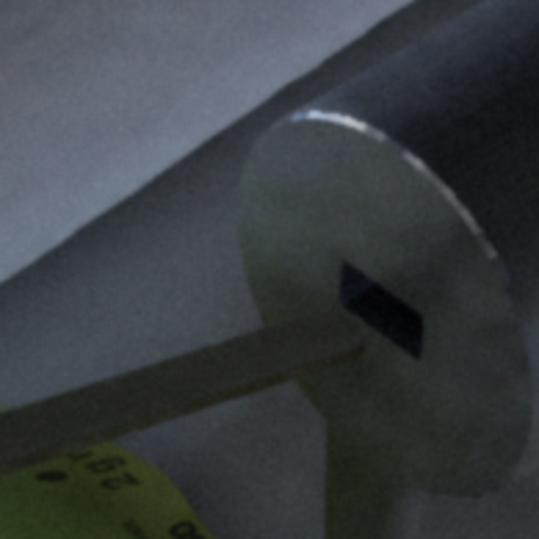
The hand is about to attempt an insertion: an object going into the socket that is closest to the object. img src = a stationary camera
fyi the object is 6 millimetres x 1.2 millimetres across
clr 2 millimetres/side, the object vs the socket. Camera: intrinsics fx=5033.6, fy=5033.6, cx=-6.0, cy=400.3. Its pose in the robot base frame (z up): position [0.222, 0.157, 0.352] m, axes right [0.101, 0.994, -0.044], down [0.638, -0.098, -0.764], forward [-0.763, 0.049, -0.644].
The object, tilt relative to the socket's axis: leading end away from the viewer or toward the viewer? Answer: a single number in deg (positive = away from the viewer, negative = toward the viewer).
+5
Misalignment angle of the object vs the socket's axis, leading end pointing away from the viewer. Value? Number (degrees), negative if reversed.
+5
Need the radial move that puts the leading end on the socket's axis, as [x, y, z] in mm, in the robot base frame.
[1.5, 1.1, 2.4]
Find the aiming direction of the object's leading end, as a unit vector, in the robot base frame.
[-0.50, 0.85, -0.19]
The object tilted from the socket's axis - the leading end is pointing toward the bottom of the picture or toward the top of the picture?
Down
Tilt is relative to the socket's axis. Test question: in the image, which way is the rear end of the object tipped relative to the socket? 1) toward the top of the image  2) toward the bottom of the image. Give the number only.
1
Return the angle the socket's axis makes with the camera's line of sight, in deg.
57°
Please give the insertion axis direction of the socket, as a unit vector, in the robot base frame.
[-0.58, 0.82, 0.00]
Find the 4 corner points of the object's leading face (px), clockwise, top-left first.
[332, 305], [374, 342], [372, 353], [329, 316]
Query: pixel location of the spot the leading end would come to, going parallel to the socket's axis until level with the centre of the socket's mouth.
[365, 321]
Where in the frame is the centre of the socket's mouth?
[381, 309]
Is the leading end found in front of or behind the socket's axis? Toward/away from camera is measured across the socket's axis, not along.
Behind
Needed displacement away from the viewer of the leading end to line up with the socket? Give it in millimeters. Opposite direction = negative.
-3
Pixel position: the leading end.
[352, 329]
